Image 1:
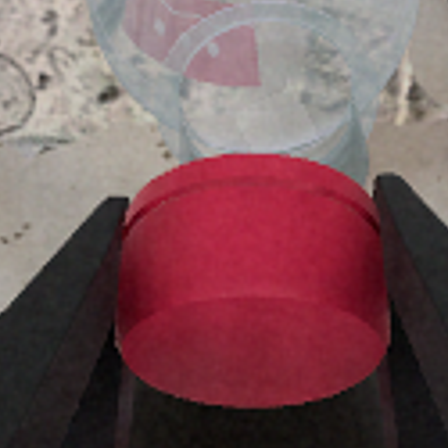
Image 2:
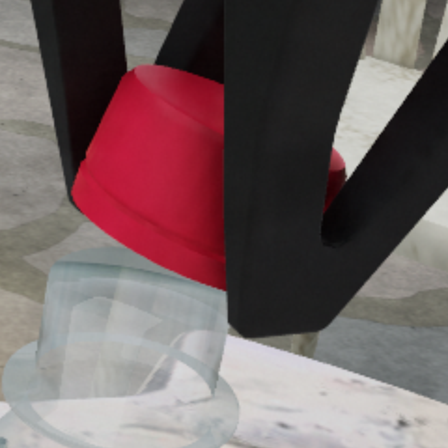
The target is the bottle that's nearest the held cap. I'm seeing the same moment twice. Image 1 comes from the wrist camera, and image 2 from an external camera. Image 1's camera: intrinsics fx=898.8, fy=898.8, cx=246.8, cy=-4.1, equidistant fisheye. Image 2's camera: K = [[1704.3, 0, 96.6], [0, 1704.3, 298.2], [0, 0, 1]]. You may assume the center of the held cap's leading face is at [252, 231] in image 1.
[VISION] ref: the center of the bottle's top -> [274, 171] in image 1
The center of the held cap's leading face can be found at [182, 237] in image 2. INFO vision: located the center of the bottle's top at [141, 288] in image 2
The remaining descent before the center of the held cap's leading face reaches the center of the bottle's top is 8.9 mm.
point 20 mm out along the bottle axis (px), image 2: [167, 150]
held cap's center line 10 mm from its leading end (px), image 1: [252, 300]
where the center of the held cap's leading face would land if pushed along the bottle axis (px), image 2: [171, 297]
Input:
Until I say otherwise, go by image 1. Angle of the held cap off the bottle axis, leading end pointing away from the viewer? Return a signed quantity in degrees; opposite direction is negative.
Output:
-15.0
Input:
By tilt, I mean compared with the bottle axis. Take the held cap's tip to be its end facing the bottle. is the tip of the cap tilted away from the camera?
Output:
no
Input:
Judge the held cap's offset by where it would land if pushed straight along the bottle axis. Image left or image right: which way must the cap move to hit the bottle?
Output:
Image right
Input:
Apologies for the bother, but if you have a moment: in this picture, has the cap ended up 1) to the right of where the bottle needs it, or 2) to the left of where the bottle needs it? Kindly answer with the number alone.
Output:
2
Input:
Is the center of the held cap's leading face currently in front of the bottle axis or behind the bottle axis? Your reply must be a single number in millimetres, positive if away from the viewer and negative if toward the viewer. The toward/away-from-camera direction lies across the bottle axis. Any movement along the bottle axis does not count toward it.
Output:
+2
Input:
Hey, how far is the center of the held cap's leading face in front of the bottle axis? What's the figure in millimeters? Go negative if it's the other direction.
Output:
-2
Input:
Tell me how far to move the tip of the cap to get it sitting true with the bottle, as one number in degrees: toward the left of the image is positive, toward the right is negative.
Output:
3.8°
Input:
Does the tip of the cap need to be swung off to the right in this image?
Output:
No.
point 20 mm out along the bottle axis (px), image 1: [286, 276]
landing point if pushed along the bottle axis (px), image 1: [249, 187]
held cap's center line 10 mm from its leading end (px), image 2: [214, 169]
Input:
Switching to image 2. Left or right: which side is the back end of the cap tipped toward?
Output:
Right
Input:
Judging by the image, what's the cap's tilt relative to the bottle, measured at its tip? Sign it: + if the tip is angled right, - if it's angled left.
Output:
-13.6°
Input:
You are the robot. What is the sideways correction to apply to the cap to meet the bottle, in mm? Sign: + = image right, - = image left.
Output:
-4 mm
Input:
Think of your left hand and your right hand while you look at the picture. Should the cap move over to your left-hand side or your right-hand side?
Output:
It should move over to the left-hand side.
